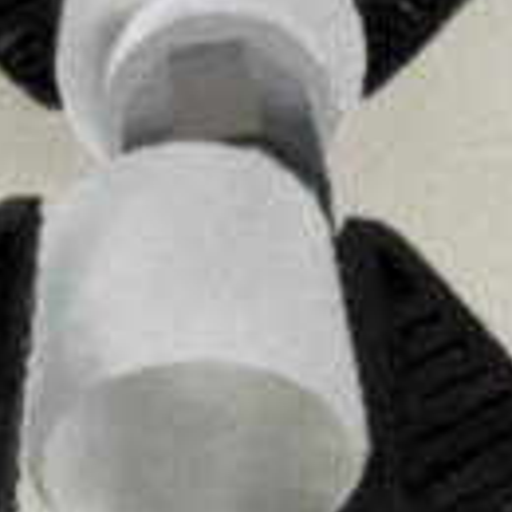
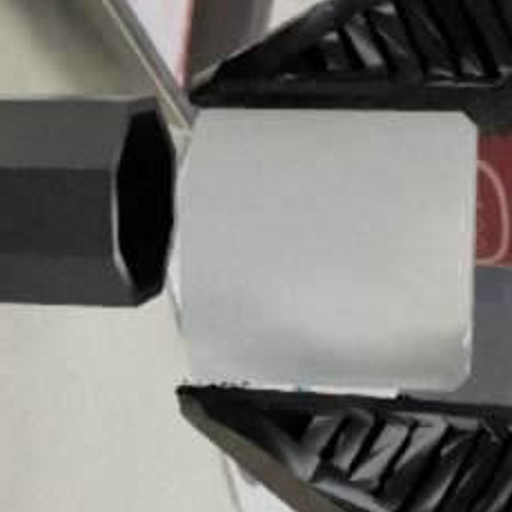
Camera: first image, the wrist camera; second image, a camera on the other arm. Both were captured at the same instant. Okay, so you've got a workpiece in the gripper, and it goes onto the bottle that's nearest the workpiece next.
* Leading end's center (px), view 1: [187, 263]
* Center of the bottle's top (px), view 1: [230, 229]
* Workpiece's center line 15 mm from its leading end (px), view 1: [192, 373]
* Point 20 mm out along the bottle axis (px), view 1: [244, 349]
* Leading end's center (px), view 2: [205, 246]
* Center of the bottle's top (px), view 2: [146, 201]
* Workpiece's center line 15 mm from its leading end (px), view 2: [356, 250]
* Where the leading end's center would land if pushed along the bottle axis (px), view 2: [145, 245]
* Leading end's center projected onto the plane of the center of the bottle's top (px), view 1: [185, 229]
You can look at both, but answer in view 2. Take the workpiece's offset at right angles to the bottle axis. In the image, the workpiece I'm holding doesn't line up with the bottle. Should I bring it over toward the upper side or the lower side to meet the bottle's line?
upper
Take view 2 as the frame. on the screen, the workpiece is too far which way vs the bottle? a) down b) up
a
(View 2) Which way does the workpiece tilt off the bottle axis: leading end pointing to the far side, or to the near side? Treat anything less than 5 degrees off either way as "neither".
Near side
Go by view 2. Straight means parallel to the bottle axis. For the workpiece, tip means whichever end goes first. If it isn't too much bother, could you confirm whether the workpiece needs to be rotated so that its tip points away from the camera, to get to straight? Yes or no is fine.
Yes
